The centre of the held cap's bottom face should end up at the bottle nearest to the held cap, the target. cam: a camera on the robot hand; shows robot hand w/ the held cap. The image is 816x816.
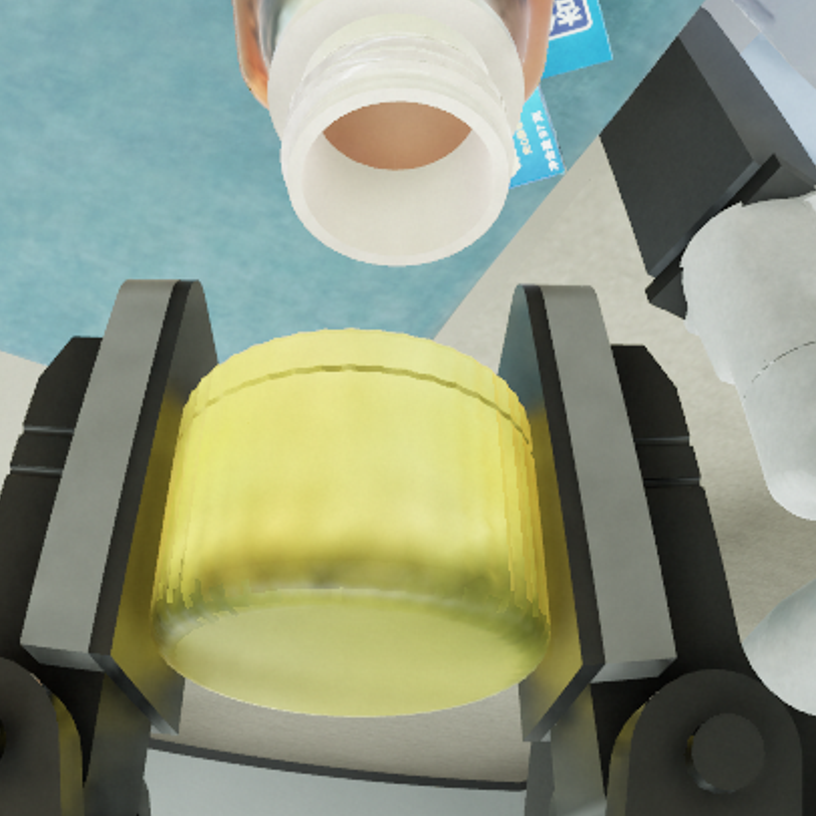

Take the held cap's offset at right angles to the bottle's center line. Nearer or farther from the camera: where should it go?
nearer

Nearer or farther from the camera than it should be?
farther

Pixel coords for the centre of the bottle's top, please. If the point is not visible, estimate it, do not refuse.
x=398, y=184

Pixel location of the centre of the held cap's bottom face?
x=355, y=441

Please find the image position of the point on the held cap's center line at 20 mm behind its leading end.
x=349, y=655

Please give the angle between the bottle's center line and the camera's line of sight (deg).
37 deg

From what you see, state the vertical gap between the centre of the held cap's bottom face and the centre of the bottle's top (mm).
31.1 mm
